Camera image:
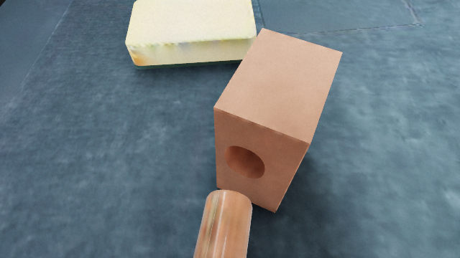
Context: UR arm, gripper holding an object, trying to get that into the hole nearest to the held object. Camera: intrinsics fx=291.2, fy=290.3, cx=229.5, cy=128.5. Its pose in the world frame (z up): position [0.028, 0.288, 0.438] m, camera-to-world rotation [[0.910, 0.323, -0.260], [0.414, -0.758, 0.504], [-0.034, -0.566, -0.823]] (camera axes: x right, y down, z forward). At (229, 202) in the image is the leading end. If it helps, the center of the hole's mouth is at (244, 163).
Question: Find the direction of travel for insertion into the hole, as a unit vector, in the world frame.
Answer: [0.00, 1.00, 0.00]

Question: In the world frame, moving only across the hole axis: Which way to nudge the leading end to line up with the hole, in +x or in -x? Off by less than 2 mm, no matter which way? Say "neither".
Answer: -x

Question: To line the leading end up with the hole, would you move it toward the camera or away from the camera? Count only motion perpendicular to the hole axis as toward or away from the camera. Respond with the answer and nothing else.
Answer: Away

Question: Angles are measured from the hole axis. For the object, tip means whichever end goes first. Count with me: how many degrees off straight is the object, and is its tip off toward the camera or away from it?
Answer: 6 degrees, away from the camera.

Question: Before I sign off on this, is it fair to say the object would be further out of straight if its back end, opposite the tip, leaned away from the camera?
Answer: No

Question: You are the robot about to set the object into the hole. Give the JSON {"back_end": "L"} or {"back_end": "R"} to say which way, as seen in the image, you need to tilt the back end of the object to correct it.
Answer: {"back_end": "L"}

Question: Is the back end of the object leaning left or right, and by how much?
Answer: Right, 14°

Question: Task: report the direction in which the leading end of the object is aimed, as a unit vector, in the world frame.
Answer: [-0.26, 0.96, -0.06]

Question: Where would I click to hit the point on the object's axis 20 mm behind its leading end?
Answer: (221, 247)

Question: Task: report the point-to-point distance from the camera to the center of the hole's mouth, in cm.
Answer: 15.1 cm

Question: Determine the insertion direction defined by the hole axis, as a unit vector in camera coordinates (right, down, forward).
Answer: [0.41, -0.76, 0.50]

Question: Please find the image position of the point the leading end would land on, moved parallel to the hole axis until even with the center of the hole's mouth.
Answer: (249, 160)

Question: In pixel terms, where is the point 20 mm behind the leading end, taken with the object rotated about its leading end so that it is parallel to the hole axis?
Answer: (210, 244)

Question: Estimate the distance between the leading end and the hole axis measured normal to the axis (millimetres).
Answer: 5.7 mm
